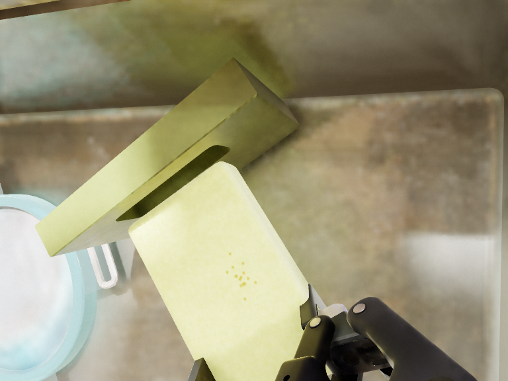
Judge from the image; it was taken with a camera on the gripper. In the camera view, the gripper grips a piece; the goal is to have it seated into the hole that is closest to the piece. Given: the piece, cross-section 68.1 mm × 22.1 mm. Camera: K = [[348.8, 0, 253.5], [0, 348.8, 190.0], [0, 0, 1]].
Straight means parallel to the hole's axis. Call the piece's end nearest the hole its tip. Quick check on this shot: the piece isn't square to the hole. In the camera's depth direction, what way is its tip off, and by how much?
Away from the camera, 3.0°
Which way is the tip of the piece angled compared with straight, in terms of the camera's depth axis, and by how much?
Away from the camera, 3.0°
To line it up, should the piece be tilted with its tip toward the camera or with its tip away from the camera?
Tilt it 3.0° with its tip toward the camera.
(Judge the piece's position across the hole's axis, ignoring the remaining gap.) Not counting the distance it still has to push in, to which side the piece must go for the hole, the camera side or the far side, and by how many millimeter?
To the camera side, 6.6 mm.
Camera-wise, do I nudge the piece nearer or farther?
nearer
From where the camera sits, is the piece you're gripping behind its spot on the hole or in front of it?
Behind
